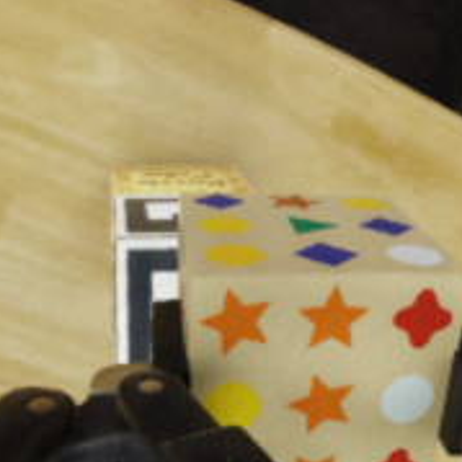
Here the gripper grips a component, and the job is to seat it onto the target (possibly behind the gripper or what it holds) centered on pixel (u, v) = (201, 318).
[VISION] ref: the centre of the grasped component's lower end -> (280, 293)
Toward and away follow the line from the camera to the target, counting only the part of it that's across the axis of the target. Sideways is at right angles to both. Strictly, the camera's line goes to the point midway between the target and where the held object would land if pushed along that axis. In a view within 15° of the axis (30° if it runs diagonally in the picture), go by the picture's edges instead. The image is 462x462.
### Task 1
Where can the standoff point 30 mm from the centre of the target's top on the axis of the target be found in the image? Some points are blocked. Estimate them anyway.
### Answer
(213, 359)
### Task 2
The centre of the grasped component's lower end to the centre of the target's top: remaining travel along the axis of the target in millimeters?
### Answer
32.1 mm
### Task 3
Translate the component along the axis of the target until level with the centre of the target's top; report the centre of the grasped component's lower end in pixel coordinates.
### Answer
(258, 257)
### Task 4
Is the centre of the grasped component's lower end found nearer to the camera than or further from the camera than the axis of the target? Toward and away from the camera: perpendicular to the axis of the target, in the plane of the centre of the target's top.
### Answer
nearer
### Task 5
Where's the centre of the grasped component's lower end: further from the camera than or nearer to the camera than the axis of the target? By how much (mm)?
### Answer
11.3 mm nearer
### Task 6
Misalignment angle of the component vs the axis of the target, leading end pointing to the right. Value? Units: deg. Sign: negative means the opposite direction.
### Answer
4
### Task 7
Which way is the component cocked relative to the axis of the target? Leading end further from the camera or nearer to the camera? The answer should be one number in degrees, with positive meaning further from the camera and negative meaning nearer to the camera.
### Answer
0
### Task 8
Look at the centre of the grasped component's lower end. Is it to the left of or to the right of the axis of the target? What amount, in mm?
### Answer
24.5 mm right
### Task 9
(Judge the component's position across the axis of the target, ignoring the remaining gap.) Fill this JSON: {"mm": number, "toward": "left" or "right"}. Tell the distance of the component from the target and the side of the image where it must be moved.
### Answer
{"mm": 24.5, "toward": "left"}
